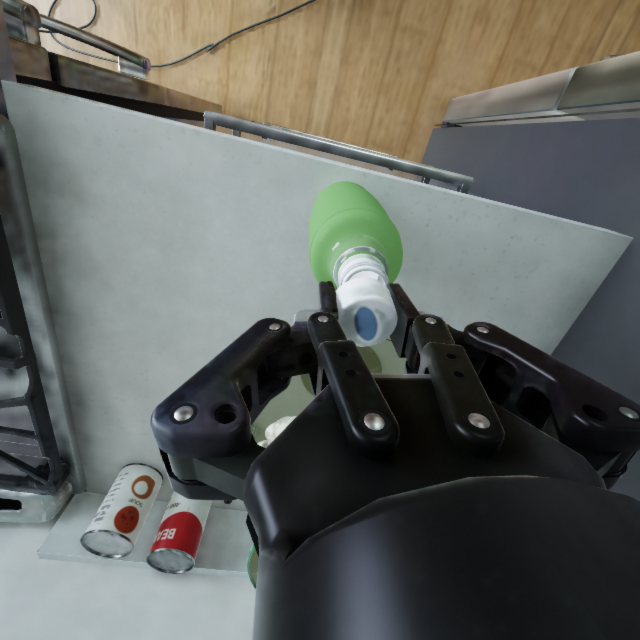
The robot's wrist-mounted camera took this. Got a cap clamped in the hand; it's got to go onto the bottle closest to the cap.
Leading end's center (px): [360, 303]
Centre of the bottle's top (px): [365, 289]
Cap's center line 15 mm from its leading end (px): [365, 321]
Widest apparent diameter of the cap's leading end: 60 px
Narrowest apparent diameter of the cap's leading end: 48 px
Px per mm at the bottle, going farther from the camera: 1.6
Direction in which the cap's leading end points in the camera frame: [-0.04, -0.62, 0.78]
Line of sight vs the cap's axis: 37°
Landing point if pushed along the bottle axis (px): [356, 287]

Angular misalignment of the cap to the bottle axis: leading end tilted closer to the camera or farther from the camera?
Closer

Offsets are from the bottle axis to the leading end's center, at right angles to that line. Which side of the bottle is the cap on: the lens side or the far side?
the lens side

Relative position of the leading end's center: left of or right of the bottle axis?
Left

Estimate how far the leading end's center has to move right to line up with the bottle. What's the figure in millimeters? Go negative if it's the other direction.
4.2
